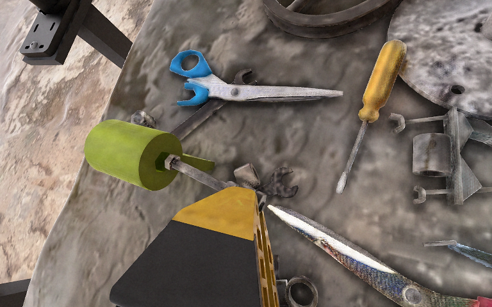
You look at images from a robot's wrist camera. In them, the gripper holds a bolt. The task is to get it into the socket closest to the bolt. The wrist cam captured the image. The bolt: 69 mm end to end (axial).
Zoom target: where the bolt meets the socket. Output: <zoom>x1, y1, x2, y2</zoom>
<zoom>110, 100, 230, 220</zoom>
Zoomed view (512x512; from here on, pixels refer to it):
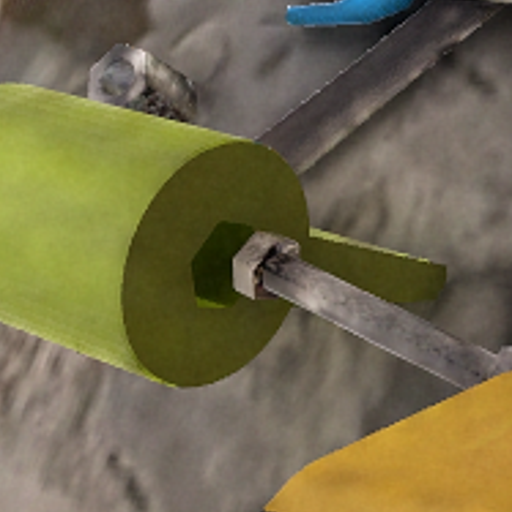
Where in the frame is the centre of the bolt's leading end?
[257, 261]
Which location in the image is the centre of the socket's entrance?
[225, 265]
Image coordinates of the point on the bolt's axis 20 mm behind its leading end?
[358, 311]
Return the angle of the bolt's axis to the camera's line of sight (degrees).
52
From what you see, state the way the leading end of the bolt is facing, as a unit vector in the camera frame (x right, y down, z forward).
[-0.86, -0.35, 0.38]
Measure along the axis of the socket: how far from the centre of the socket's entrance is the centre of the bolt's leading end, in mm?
8 mm
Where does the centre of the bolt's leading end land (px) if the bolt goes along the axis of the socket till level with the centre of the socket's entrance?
[218, 249]
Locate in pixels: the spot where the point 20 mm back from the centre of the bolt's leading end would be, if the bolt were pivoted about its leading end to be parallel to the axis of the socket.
[364, 294]
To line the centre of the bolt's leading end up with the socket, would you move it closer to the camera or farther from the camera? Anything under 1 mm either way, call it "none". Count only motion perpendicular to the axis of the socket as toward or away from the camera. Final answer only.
farther
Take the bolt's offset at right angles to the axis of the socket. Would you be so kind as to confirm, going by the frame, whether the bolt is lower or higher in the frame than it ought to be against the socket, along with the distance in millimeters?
Higher, 2 mm
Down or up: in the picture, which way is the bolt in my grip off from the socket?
up
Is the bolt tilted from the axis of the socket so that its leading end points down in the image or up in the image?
up
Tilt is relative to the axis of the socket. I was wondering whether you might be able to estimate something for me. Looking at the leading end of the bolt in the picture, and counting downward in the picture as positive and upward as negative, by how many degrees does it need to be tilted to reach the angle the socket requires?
+8°
